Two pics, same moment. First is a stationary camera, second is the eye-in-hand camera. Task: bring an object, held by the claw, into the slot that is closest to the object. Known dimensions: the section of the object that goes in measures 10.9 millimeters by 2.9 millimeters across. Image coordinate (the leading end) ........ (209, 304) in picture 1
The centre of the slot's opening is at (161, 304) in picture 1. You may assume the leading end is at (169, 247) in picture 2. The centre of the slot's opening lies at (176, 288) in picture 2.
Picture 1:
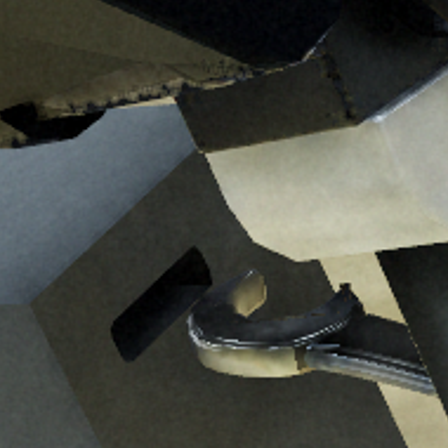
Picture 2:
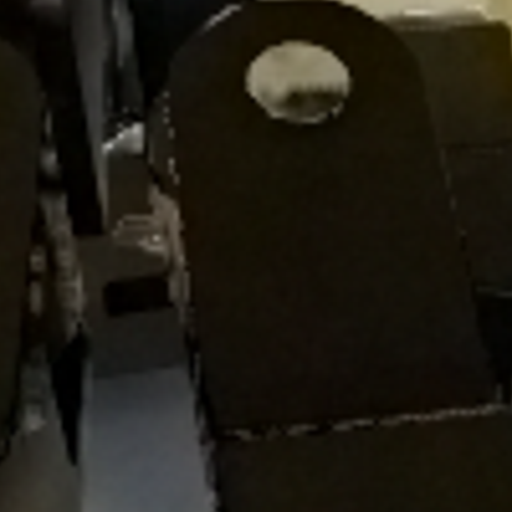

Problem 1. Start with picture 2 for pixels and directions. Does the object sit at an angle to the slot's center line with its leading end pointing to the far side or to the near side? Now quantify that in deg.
near side, 13 degrees
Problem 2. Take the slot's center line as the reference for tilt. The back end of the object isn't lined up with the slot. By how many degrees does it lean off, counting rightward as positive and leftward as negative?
+5°
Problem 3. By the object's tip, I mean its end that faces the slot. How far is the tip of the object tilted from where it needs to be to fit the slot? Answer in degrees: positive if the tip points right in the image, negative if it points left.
-5°
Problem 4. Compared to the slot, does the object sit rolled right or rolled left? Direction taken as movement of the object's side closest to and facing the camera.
left
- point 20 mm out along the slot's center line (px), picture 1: (357, 297)
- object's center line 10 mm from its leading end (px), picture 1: (310, 333)
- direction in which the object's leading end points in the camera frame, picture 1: [-0.75, -0.24, 0.62]
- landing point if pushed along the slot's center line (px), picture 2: (177, 287)
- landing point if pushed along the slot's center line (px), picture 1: (161, 306)
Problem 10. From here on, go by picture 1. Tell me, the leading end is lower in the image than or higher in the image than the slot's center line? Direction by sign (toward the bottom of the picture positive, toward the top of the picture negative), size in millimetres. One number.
+0.1
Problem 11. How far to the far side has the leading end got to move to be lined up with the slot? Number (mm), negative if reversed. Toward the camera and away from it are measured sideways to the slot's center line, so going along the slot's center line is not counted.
0.0
